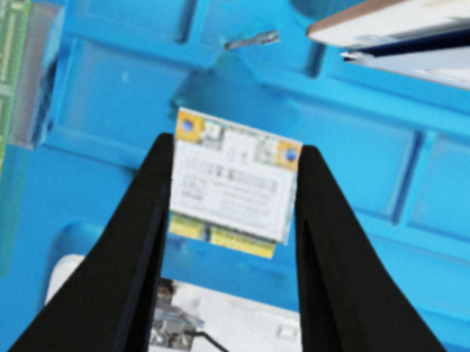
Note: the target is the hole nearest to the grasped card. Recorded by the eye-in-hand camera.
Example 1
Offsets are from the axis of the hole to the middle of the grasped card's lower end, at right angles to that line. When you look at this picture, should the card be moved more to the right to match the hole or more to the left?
right
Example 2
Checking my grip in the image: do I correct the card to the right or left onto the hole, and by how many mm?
Right, 1 mm
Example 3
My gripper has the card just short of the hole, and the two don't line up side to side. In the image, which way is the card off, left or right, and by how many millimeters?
Left, 1 mm
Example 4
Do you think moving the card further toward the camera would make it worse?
No
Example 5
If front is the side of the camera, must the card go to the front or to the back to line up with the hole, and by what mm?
To the front, 2 mm.
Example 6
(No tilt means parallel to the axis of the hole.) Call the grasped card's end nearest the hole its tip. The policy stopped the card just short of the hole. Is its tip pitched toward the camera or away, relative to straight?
Its tip is pitched away from the camera.
